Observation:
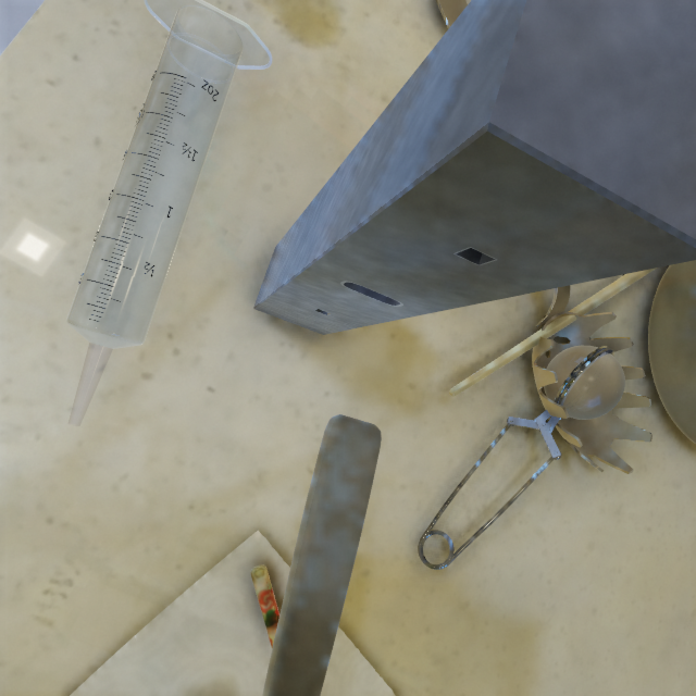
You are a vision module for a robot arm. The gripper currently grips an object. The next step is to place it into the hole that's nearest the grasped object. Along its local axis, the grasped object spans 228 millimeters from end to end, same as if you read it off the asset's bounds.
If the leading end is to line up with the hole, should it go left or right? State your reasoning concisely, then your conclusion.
Leading end at (357, 419), hole at (372, 294)
Gap along the axis ≈ 34.3 mm
Pushed straight in, it lands at (398, 291)
Its miss has a component of 24.0 px right
Scale that way ≈ 3.73 px/mm
Offset = 24.0 / 3.73 = 6.4 mm
Final answer: left
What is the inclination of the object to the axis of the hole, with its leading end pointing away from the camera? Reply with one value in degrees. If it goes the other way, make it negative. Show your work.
If it were straight, the object would be seen about 90° from end-on
It's seen about 83° from end-on
Its back end leans 90 - 83 = 7° closer to the camera, so its leading end points farther from the camera
Final answer: +7
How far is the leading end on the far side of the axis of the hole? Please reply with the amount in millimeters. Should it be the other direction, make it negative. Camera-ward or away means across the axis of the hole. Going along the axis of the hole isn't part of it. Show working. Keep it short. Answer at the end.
Leading end at (357, 419), hole at (372, 294)
Gap along the axis ≈ 34.3 mm
Pushed straight in, it lands at (398, 291)
Its miss has a component of 10.8 px closer to the camera
Scale that way ≈ 0.96 px/mm
Offset = 10.8 / 0.96 = 11.3 mm
Final answer: -11.3
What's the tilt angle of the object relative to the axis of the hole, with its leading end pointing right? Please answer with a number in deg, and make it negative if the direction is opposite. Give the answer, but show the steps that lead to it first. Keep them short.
Leading end at (357, 419)
50 mm back along its center line: (304, 638)
If it were straight, that would be at (292, 624)
The difference has a component of 14.6 px right
At about 4.39 px/mm, that's 14.6 / 4.39 = 3.3 mm
Its back end leans asin(3.3 / 50) = 4° that way, so its leading end points left
Final answer: -4
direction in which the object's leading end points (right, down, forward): [0.24, -0.94, 0.26]
